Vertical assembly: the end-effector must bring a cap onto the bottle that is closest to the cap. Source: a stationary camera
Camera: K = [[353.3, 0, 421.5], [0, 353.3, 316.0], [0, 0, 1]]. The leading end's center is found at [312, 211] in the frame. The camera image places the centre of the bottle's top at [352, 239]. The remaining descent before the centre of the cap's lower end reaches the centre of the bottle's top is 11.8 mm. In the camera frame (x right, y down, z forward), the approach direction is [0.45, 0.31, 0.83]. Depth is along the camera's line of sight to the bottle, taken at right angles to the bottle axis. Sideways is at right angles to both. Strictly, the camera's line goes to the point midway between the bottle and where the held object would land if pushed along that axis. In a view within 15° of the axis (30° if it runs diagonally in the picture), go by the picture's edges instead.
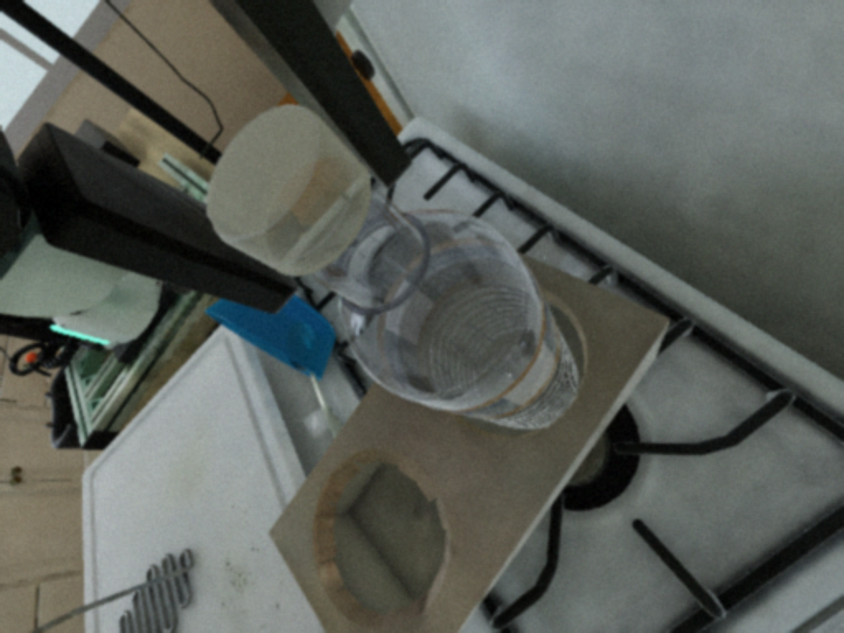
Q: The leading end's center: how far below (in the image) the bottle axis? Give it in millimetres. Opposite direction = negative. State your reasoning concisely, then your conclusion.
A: Leading end at [312, 211], bottle at [352, 239]
Gap along the axis ≈ 11.8 mm
Pushed straight on, it lands at [349, 240]
Its miss has a component of 2.2 px down in the image
Scale that way ≈ 4.42 px/mm
Offset = 2.2 / 4.42 = 0.5 mm
Final answer: 0.5
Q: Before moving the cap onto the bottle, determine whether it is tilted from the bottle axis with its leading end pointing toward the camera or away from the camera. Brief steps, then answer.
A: Leading end at [312, 211]
10 mm back along its center line: [273, 181]
If it were straight, that would be at [271, 179]
The difference has a component of 2.1 px toward the camera
At about 2.97 px/mm, that's 2.1 / 2.97 = 0.7 mm
Its tail end leans asin(0.7 / 10) = 4° that way, so its leading end points away from the camera
Final answer: away
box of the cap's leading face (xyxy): [261, 150, 371, 276]
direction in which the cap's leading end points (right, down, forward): [0.42, 0.26, 0.87]
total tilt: 4 degrees
